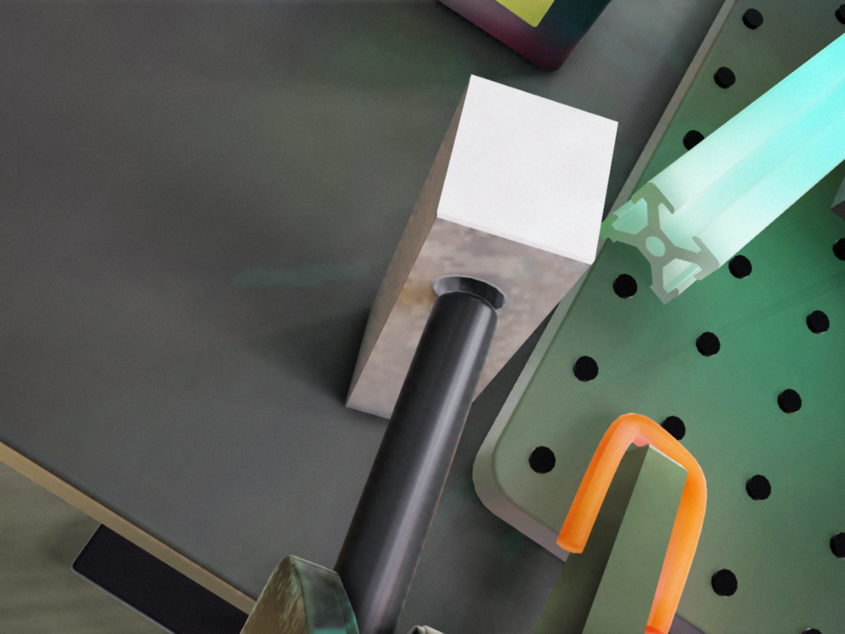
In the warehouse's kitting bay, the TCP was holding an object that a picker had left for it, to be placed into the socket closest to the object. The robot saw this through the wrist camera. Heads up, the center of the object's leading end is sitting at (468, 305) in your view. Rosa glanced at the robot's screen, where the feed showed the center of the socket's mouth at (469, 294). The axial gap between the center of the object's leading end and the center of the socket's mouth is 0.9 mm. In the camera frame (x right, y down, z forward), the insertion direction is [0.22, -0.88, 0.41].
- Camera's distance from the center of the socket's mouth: 16.4 cm
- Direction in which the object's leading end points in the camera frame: [0.31, -0.81, 0.50]
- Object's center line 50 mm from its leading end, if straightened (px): (399, 612)
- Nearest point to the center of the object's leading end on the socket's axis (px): (468, 299)
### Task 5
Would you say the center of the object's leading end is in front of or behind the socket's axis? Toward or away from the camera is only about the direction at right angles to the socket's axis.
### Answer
Behind
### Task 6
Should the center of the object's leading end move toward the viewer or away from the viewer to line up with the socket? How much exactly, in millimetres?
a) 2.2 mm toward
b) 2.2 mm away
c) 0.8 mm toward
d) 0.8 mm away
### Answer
a
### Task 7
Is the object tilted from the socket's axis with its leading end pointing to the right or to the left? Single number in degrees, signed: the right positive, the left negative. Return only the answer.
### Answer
6
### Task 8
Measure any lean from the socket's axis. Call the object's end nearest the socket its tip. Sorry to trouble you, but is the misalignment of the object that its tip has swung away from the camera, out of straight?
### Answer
Yes
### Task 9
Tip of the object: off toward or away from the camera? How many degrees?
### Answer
Away, 6°
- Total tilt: 8°
